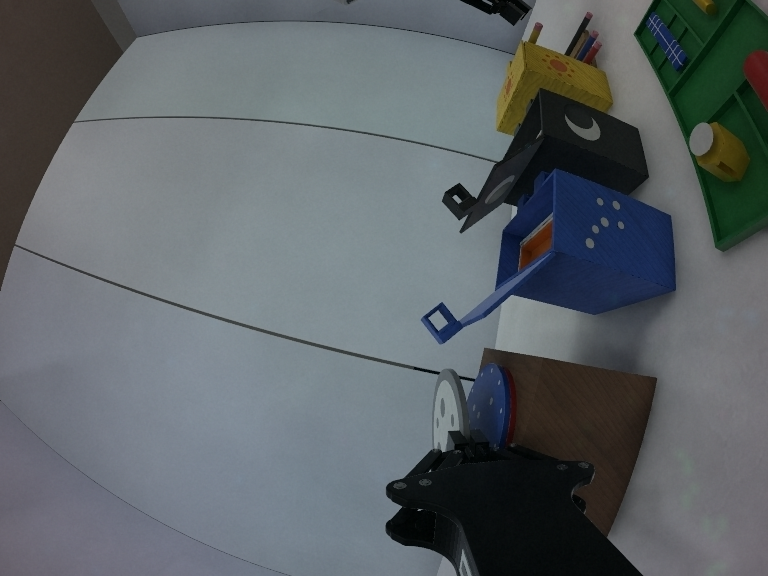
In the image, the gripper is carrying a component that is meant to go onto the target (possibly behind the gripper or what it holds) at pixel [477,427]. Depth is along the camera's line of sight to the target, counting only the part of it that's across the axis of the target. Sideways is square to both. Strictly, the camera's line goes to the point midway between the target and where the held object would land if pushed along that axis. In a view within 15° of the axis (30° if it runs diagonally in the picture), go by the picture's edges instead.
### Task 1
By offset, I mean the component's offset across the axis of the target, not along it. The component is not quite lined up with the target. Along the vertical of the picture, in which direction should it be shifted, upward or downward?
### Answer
Upward
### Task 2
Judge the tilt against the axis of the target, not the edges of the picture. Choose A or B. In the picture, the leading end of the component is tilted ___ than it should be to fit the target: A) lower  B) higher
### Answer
B
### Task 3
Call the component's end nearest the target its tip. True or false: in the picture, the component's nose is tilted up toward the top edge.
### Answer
True
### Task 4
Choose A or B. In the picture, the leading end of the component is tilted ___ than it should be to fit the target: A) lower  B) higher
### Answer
B
